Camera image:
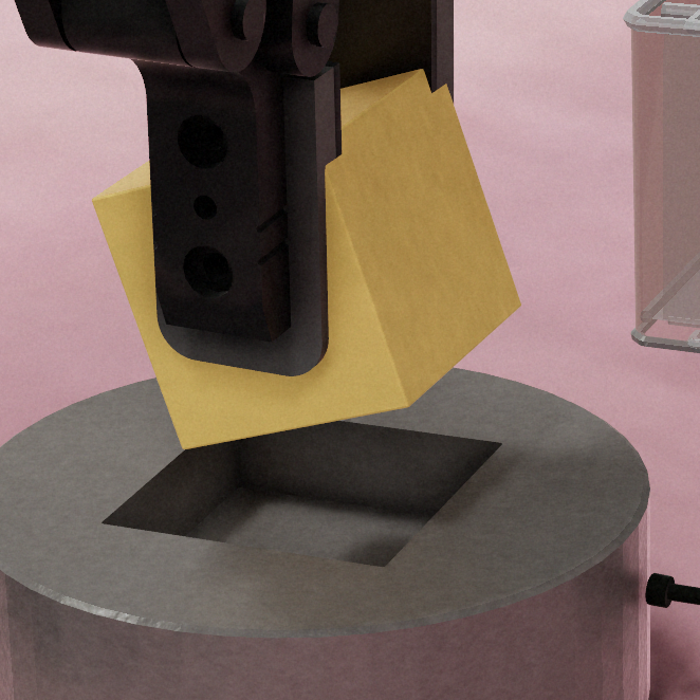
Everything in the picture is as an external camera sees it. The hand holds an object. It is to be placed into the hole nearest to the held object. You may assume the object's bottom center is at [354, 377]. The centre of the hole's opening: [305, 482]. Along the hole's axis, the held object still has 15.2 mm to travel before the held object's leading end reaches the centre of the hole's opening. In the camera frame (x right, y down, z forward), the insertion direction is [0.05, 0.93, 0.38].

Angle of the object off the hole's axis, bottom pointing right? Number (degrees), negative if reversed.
+17

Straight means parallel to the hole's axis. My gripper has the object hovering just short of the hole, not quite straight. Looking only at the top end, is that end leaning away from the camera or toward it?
Away from the camera.

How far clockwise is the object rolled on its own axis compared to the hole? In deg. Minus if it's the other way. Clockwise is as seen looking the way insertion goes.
+2

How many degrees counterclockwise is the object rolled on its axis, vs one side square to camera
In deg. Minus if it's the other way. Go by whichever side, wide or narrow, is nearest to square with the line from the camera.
-31

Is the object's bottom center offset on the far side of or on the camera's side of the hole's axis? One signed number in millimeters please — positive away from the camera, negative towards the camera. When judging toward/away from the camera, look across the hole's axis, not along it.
-2.9

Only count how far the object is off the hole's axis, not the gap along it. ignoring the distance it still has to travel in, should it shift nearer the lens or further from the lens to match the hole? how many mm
further from the lens, 2.9 mm

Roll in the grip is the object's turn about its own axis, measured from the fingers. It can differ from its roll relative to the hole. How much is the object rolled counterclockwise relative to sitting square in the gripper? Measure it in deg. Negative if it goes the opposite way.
0
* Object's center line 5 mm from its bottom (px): [341, 340]
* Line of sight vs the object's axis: 76 deg
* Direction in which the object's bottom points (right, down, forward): [0.33, 0.92, 0.22]
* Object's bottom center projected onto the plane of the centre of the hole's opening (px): [357, 490]
